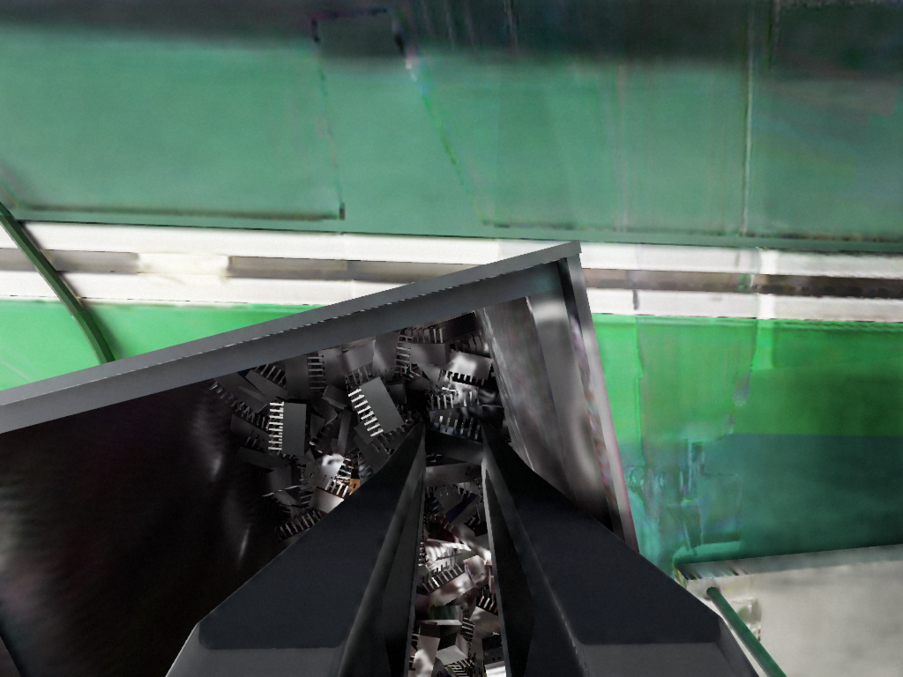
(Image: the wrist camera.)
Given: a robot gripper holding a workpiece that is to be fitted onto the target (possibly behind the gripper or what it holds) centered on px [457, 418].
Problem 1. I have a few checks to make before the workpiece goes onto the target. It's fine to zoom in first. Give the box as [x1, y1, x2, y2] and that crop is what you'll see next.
[390, 370, 510, 490]
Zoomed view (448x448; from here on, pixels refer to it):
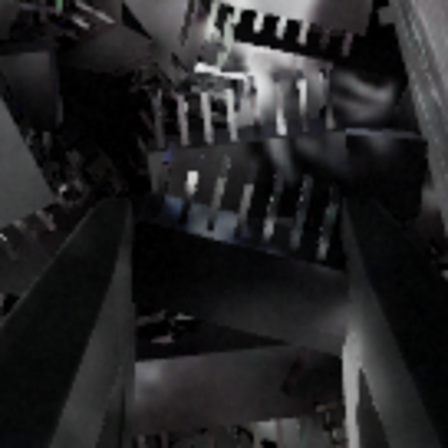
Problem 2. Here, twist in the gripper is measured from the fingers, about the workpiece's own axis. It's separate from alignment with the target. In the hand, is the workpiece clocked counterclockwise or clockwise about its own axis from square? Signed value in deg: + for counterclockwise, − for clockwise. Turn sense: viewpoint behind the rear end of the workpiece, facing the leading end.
-12
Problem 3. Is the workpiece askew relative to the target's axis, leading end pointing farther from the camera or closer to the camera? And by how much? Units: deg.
closer, 7°
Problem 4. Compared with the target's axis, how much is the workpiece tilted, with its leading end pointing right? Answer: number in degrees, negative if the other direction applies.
+10
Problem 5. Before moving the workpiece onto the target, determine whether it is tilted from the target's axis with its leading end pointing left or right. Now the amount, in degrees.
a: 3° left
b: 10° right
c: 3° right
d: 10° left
b
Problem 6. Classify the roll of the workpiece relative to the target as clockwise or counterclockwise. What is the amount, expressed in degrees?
clockwise, 18°
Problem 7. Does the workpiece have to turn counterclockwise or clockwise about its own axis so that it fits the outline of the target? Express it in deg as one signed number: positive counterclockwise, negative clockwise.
+18
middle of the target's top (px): (251, 181)
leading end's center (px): (252, 231)
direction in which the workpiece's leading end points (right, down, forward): [0.12, -0.26, 0.96]
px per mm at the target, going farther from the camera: 9.3
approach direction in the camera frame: [-0.03, -0.12, 0.99]
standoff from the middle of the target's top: 13 mm
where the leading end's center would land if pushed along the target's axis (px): (246, 180)
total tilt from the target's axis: 12°
